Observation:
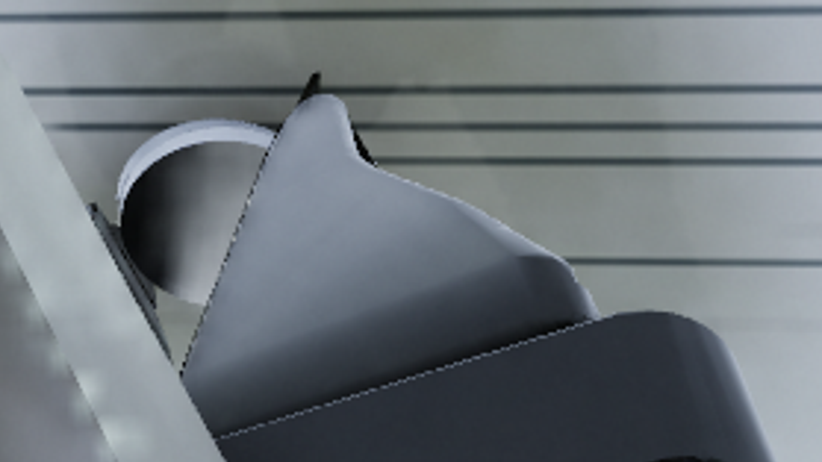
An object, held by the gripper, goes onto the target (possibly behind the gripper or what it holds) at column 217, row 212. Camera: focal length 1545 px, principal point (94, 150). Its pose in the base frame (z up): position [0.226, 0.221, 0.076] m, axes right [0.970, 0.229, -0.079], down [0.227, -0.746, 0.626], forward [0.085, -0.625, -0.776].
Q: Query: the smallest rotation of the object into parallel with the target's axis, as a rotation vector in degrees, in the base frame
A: [5, 1, 0]
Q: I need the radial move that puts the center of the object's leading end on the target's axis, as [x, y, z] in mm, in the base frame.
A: [0.1, -2.5, 0.0]
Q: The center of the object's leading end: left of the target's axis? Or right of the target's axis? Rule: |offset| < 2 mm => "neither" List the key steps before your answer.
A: Leading end at (224, 207), target at (217, 212)
Gap along the axis ≈ 2.0 mm
Pushed straight on, it lands at (224, 194)
Its miss has a component of 6.0 px right
Scale that way ≈ 10.26 px/mm
Offset = 6.0 / 10.26 = 0.6 mm
Final answer: neither
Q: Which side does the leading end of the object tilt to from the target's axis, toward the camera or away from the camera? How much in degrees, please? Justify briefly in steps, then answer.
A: If it were straight, the object would be seen about 41° from end-on
It's seen about 36° from end-on
Its back end leans 41 - 36 = 5° toward the camera, so its leading end points away from the camera
Final answer: away, 5 degrees
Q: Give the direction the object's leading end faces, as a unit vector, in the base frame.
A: [0.02, -0.09, -1.00]
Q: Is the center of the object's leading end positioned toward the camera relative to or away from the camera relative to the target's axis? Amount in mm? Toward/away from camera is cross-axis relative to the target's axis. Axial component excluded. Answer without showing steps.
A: toward, 2.4 mm
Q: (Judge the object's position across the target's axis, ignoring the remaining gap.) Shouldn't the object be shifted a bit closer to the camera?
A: No
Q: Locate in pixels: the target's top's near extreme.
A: (219, 132)
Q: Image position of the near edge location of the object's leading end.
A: (226, 121)
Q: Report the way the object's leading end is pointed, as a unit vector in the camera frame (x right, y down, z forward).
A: [0.07, -0.56, 0.83]
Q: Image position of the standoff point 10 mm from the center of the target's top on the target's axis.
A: (216, 283)
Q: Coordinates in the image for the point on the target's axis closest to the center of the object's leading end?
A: (217, 226)
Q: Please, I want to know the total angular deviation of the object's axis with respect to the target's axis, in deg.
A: 5 degrees
